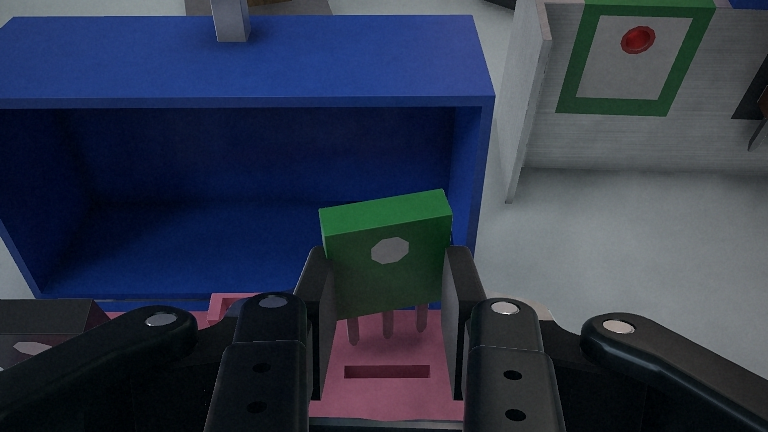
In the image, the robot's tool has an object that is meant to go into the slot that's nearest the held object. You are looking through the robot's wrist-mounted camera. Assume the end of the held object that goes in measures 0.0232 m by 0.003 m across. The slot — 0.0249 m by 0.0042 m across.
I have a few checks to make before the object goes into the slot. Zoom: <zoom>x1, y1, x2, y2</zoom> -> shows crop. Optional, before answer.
<zoom>250, 152, 530, 432</zoom>
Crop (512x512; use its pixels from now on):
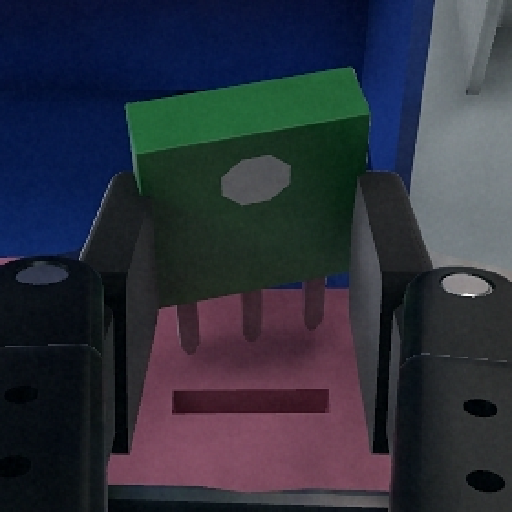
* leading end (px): (251,339)
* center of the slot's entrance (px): (251,401)
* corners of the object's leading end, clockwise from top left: (184,347), (315,321), (318,331), (186,357)
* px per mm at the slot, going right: 6.3
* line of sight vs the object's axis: 32 degrees
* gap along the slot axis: 2.7 mm
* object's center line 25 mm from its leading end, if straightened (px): (252,255)
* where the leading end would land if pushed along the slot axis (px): (251,347)
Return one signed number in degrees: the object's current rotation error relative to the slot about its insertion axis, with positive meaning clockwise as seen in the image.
-12
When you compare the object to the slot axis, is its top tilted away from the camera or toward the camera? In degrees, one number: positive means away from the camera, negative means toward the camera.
3
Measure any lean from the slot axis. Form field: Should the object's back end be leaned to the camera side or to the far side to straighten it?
The back end should be leaned 3° to the camera side.
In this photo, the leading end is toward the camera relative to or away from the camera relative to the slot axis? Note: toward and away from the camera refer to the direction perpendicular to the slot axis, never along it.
away
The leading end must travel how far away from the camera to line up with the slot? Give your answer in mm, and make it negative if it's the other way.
-9.5
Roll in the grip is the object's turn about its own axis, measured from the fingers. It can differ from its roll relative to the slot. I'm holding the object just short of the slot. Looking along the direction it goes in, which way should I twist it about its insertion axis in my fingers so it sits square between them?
Clockwise
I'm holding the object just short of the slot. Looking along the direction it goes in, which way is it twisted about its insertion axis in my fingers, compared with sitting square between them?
Counterclockwise
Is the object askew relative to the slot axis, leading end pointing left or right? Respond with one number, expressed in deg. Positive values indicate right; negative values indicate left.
1
